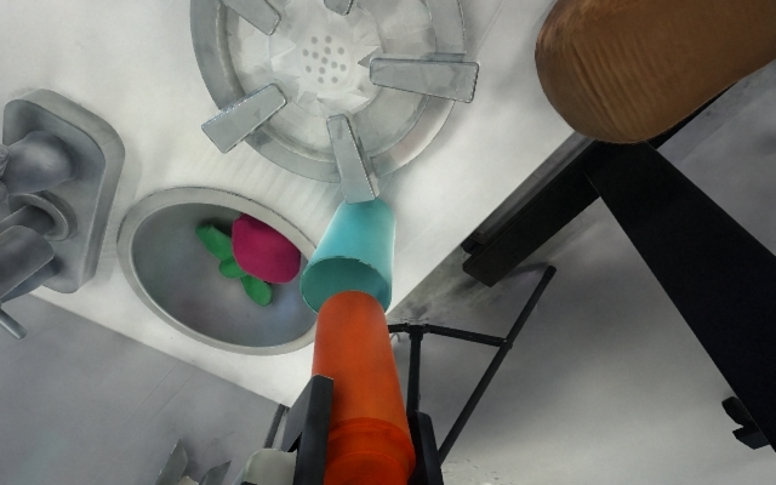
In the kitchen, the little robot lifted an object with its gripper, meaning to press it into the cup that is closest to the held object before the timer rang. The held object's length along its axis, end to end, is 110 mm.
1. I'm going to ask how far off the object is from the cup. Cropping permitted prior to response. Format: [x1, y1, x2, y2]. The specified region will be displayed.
[120, 145, 460, 485]
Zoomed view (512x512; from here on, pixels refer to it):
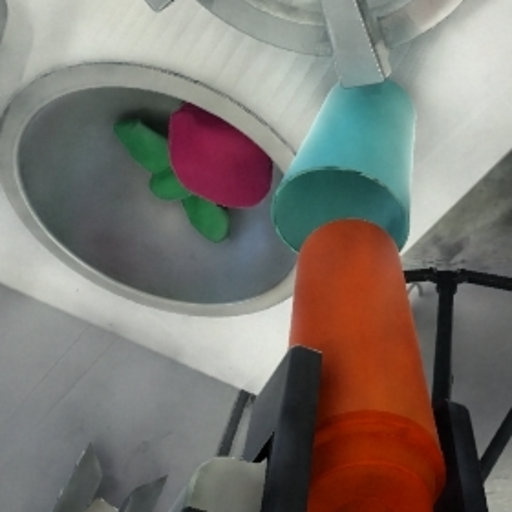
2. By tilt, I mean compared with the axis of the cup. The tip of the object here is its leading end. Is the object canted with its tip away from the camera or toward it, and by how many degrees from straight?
Tip away from the camera, 18.2°
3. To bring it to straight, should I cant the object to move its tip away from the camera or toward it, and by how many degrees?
Tip toward the camera, 18.2°
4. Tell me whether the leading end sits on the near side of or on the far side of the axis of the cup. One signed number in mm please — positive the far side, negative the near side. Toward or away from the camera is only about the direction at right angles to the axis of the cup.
7.3
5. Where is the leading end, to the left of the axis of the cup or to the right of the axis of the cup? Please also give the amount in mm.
6.3 mm right
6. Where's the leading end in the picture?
[349, 262]
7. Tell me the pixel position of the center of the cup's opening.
[339, 222]
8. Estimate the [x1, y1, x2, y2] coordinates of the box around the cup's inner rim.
[273, 169, 405, 268]
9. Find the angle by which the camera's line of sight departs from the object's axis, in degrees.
31.5
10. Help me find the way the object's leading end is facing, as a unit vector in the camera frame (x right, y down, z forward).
[-0.11, -0.35, 0.93]
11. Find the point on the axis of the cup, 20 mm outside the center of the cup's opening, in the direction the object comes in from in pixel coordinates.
[327, 267]
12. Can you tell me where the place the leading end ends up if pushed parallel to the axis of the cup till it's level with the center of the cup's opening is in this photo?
[353, 241]
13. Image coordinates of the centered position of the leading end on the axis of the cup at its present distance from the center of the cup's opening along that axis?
[334, 242]
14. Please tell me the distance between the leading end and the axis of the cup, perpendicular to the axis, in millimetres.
9.7
